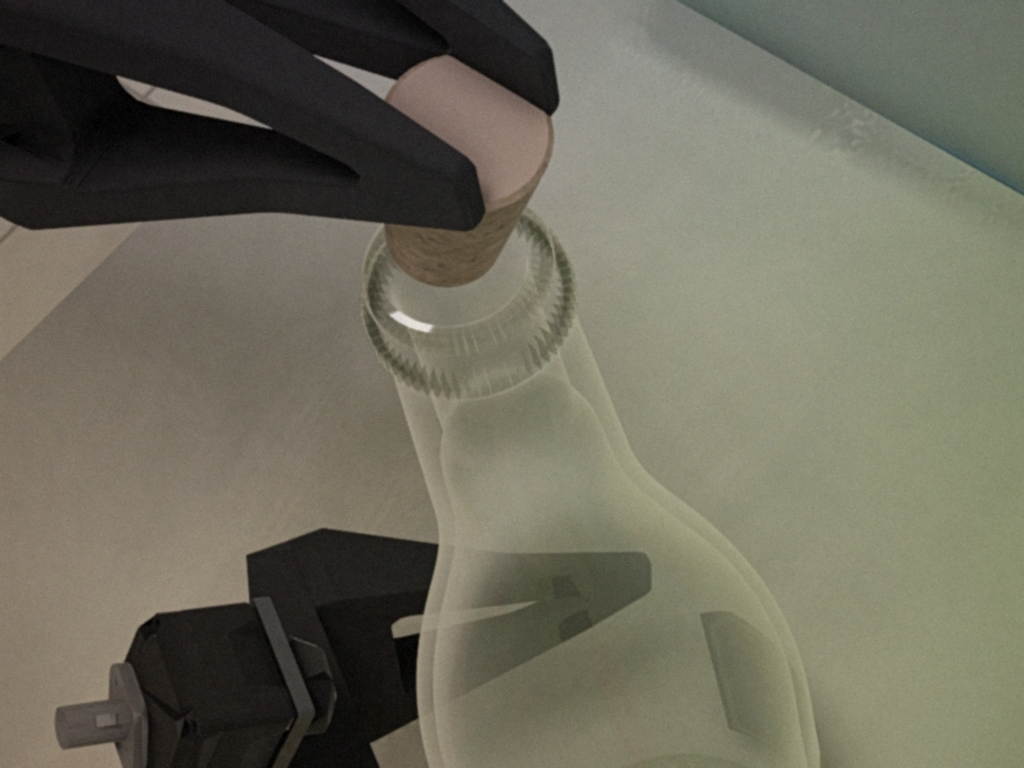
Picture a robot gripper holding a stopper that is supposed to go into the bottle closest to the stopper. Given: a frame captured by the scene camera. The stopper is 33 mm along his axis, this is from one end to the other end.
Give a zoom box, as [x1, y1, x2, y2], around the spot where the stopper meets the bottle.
[140, 0, 600, 460]
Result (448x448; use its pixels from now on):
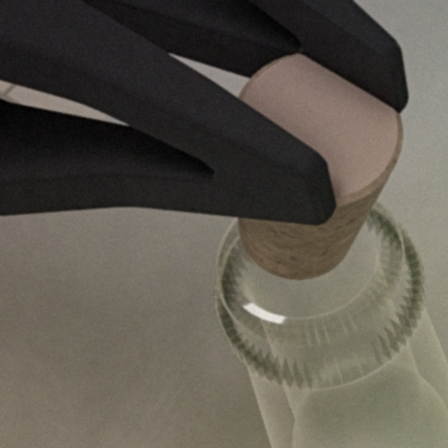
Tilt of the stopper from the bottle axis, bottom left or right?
Left
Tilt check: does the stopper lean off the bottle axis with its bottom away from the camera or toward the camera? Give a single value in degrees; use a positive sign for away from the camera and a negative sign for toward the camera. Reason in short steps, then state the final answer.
Bottom at (295,229)
30 mm back along its center line: (315,137)
If it were straight, that would be at (251,103)
The difference has a component of 45.2 px toward the camera
At about 5.83 px/mm, that's 45.2 / 5.83 = 7.8 mm
Its back end leans asin(7.8 / 30) = 15° that way, so its bottom points away from the camera
Answer: 15
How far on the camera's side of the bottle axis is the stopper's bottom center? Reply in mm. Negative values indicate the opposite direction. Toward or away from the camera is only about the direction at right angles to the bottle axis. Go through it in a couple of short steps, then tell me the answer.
Bottom at (295,229), bottle at (306,252)
Gap along the axis ≈ 5.9 mm
Pushed straight in, it lands at (303,251)
Its miss has a component of 1.6 px away from the camera
Scale that way ≈ 5.5 px/mm
Offset = 1.6 / 5.5 = 0.3 mm
Answer: -0.3
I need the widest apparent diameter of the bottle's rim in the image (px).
150 px
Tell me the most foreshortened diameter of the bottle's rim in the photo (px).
121 px
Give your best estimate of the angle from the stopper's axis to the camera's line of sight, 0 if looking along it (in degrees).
25 degrees
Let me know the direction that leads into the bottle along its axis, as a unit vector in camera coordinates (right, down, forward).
[0.18, 0.51, 0.84]
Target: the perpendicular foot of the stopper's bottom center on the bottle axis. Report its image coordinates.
(298,230)
